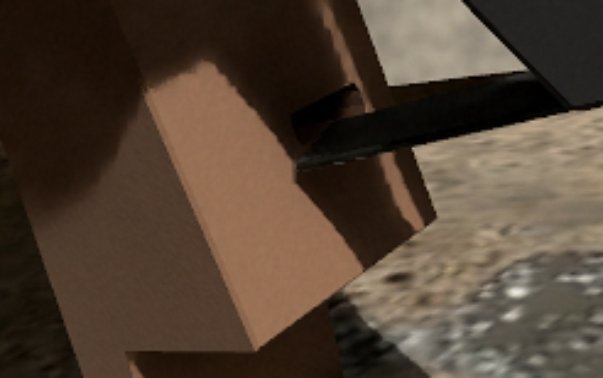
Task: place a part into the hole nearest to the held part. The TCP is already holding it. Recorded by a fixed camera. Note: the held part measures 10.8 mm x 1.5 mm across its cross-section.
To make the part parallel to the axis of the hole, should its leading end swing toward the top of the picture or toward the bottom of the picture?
up
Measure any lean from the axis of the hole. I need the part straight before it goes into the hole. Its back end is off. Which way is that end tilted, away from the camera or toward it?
Away from the camera.
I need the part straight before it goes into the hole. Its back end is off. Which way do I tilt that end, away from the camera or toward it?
Toward the camera.
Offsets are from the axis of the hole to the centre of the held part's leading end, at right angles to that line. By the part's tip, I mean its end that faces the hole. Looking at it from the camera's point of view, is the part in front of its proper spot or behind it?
front
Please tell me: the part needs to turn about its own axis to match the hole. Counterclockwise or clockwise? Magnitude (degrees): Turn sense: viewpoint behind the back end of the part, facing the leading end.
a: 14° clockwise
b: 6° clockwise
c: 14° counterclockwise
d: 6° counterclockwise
a
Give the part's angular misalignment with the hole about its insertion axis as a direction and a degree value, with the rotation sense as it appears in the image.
anticlockwise 14 deg
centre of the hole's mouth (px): (329, 114)
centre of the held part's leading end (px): (315, 146)
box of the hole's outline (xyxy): [287, 80, 368, 149]
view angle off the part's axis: 45°
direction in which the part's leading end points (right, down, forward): [-0.83, 0.17, 0.54]
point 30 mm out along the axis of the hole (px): (489, 84)
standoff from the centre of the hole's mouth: 1.3 mm
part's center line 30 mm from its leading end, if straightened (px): (479, 120)
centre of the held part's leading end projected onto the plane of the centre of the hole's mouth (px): (309, 147)
